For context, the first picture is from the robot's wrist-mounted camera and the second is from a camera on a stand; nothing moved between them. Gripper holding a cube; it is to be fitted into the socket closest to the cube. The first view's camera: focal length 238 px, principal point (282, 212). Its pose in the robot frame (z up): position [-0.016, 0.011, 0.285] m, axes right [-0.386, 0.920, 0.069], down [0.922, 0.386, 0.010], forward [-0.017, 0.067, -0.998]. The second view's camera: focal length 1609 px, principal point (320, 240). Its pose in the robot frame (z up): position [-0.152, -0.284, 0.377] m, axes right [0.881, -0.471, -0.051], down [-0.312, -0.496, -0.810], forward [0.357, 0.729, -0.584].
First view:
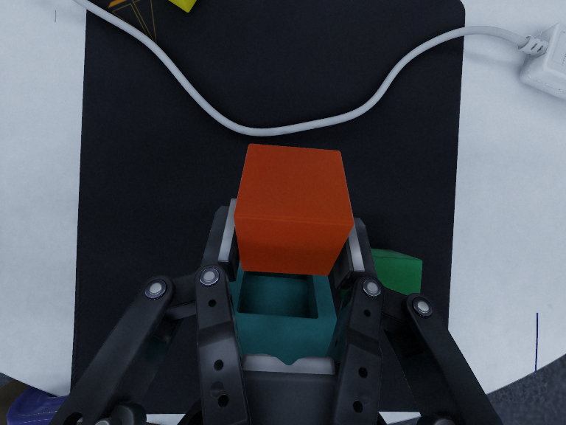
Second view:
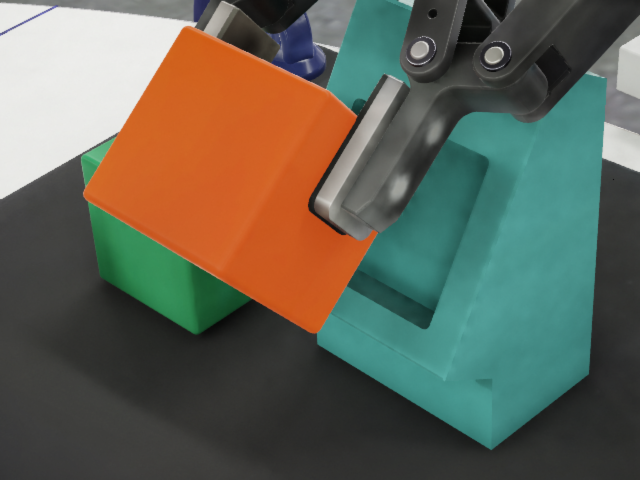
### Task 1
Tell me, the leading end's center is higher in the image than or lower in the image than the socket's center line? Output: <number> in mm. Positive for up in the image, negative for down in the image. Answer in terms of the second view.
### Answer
-2.9

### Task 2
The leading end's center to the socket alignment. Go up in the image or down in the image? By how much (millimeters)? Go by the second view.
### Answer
2.9 mm up

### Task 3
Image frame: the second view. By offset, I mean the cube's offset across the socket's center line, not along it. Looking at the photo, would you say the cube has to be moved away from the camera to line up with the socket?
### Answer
No

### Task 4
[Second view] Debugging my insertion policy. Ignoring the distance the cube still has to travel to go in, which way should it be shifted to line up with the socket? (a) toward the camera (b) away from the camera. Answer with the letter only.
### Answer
a

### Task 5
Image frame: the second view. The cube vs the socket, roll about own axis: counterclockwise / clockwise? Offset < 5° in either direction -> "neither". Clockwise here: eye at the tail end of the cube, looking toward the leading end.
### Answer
neither

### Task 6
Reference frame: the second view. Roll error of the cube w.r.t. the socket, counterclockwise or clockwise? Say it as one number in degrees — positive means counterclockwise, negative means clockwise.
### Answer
0

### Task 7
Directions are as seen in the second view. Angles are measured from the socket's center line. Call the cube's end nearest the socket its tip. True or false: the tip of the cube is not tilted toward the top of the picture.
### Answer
True

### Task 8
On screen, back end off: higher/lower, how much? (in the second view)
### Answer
Higher, 18°

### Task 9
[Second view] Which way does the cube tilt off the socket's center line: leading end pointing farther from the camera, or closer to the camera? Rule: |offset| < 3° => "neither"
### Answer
farther

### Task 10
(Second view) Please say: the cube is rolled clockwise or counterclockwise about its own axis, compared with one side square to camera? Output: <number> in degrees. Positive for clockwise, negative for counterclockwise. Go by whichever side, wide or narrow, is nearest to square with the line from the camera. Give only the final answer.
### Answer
-6

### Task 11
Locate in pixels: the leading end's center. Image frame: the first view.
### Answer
(286, 237)

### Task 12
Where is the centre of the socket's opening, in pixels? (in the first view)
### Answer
(278, 283)

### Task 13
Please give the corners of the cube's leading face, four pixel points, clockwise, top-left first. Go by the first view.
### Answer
(251, 204), (322, 209), (328, 277), (240, 271)

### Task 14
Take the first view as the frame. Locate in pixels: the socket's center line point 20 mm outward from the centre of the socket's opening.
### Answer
(282, 262)

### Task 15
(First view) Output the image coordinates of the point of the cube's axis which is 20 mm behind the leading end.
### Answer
(289, 217)

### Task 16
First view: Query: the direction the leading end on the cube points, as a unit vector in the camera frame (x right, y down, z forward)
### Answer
[-0.07, 0.63, 0.77]

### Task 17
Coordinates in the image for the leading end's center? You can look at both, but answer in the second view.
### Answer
(298, 215)

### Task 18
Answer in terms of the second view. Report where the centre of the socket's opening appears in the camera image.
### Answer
(390, 211)

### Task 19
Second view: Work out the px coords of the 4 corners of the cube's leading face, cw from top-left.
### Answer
(279, 101), (418, 169), (318, 338), (185, 258)

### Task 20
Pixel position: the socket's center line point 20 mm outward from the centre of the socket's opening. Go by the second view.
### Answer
(346, 208)

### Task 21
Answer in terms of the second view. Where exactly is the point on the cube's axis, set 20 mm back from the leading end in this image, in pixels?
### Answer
(261, 188)

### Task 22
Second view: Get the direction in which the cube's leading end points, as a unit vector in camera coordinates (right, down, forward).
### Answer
[0.46, 0.32, 0.83]

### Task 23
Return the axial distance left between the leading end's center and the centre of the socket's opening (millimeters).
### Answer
38.1

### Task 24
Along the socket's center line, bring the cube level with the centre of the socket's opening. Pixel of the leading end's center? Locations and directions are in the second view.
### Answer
(386, 221)

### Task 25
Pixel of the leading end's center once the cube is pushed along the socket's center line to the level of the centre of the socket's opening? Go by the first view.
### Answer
(278, 280)
